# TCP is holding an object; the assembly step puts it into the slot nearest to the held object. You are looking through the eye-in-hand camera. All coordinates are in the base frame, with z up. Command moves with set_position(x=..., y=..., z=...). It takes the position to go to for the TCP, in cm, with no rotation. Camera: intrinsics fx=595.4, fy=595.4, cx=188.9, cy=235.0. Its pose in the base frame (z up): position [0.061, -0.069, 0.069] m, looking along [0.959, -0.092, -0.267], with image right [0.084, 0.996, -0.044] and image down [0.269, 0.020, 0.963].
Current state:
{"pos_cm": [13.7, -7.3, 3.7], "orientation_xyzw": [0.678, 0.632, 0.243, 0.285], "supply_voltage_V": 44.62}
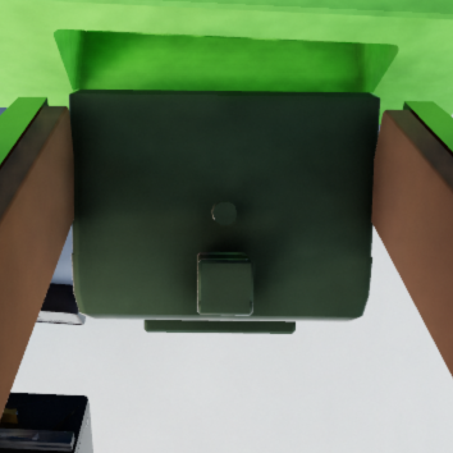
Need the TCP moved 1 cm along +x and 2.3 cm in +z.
set_position(x=14.7, y=-7.3, z=6.0)
